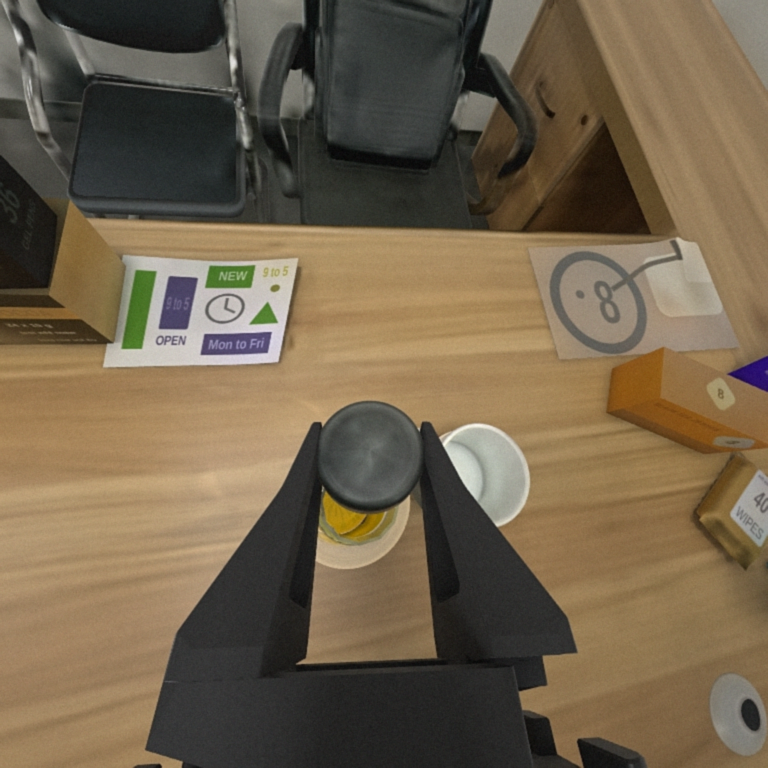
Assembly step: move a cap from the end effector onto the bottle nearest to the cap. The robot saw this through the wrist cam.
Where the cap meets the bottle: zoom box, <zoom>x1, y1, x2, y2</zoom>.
<zoom>210, 360, 500, 650</zoom>
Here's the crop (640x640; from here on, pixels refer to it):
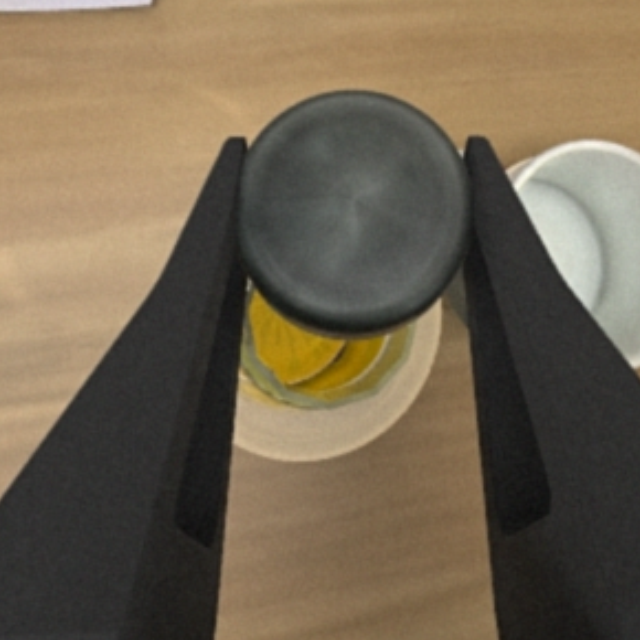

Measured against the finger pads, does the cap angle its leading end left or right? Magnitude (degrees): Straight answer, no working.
Right, 0.6 deg

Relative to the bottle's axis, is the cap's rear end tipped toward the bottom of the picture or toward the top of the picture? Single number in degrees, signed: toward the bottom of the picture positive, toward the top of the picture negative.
-6.6

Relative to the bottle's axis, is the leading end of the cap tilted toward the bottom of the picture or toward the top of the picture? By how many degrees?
Down, 6.6 deg

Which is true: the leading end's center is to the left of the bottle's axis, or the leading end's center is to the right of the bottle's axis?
Right

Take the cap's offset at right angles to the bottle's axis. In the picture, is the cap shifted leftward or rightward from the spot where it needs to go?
It's shifted rightward.

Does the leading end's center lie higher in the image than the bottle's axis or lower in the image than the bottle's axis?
Higher

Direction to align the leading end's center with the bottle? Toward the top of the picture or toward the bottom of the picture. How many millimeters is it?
Down, 16.3 mm

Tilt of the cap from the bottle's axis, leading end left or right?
Right
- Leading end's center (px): [352, 221]
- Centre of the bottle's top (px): [331, 312]
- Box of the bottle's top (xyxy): [243, 222, 418, 408]
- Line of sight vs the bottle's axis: 6.8 deg
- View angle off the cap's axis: 11.7 deg

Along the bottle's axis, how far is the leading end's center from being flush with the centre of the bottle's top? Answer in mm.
Hard to tell when looking along the axis: roughly 12 to 29 mm. A side view would help.
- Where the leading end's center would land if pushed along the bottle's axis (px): [340, 229]
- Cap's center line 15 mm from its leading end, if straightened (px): [365, 213]
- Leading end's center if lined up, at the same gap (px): [343, 314]
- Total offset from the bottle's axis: 16.4 mm
